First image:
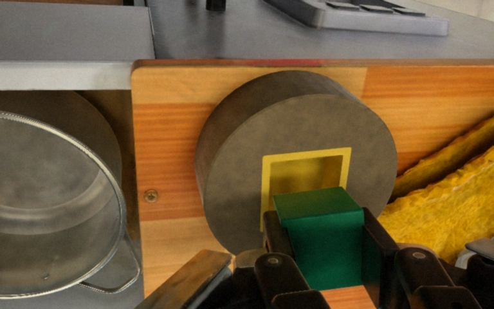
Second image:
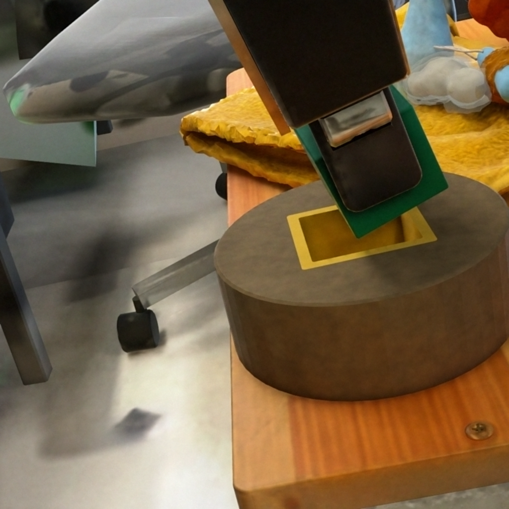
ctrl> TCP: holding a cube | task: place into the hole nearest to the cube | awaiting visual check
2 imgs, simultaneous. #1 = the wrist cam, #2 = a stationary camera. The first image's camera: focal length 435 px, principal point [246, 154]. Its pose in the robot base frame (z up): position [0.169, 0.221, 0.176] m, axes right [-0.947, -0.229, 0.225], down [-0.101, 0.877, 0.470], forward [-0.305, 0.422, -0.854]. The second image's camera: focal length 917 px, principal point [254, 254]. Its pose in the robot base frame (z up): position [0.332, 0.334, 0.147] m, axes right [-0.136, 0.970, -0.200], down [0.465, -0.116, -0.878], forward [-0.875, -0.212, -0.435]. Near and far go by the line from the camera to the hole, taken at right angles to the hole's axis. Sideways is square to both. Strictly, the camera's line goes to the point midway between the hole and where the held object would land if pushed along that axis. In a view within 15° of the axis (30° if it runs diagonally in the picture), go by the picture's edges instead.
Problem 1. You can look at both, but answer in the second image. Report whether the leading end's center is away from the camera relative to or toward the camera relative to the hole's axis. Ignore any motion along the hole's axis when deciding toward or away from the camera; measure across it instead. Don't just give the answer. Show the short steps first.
The second image: leading end at [385, 190], hole at [357, 227]
The first image: leading end at [310, 223], hole at [304, 190]
Let g be the gap along the axis, d the offset away from the second image's camera, and s the offset to the right in the second image
s ≈ 9.9 mm
In the second image it looks 9.3 mm out along the axis: 0.9 g + 0.43 d - 0.01 s = 9.3
In the first image it looks -5.2 mm across the axis (right is positive): 0.79 d - 0.62 s = -5.2
Solving: g = 9.9 mm, d = 1.2 mm
Final answer: away

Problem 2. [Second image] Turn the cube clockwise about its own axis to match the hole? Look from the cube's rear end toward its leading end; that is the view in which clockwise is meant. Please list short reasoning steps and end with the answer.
Across its leading end, its midline runs from [341, 215] to [430, 164]
Matched to the hole, that would run from [340, 212] to [431, 166]
So it's rolled about 5° counterclockwise
Final answer: yes

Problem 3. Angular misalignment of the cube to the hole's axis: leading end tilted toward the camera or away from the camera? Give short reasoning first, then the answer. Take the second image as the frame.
If it were straight, the cube would be seen about 67° from end-on
It's seen about 55° from end-on
Its rear end leans 67 - 55 = 12° toward the camera, so its leading end points away from the camera
Final answer: away

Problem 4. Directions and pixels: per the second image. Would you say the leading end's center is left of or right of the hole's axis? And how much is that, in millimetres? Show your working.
Leading end at [385, 190], hole at [357, 227]
Gap along the axis ≈ 9.8 mm
Pushed straight in, it lands at [390, 220]
Its miss has a component of 33.8 px right
Scale that way ≈ 3.42 px/mm
Offset = 33.8 / 3.42 = 9.9 mm
Final answer: right, 9.9 mm

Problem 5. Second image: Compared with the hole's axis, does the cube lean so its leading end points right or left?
right

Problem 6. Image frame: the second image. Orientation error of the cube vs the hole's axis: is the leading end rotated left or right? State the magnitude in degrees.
right, 15°

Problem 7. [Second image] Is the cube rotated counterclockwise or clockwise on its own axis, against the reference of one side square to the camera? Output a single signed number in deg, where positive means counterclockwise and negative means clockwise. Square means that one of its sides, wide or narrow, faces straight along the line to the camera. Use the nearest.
5
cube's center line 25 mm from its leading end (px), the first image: [323, 248]
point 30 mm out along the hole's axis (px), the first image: [332, 234]
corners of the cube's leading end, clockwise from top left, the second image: [327, 191], [411, 143], [450, 188], [357, 240]
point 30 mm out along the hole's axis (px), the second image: [341, 132]
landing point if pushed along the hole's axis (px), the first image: [302, 209]

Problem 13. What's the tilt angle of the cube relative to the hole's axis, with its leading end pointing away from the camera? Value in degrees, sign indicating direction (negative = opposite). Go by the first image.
19

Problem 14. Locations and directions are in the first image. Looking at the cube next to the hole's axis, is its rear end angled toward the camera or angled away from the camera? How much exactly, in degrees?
toward, 19°
